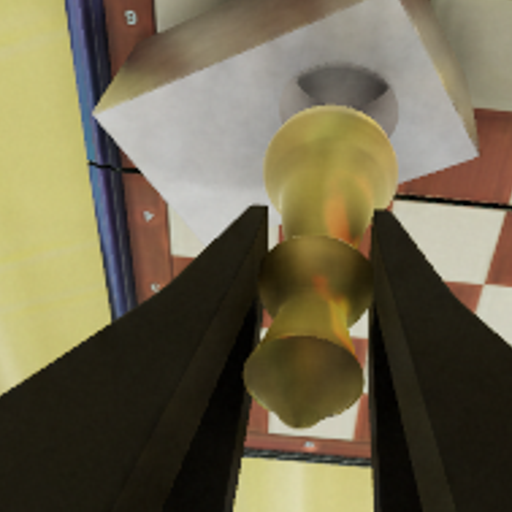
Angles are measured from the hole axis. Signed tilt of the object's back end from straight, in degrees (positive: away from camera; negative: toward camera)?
-6°

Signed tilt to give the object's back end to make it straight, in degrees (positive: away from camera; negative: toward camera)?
+6°

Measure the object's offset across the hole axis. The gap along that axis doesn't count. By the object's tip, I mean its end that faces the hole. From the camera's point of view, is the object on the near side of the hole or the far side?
The near side.

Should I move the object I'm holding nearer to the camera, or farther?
I should move it farther.

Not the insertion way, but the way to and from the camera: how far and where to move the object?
1.7 mm farther from the camera
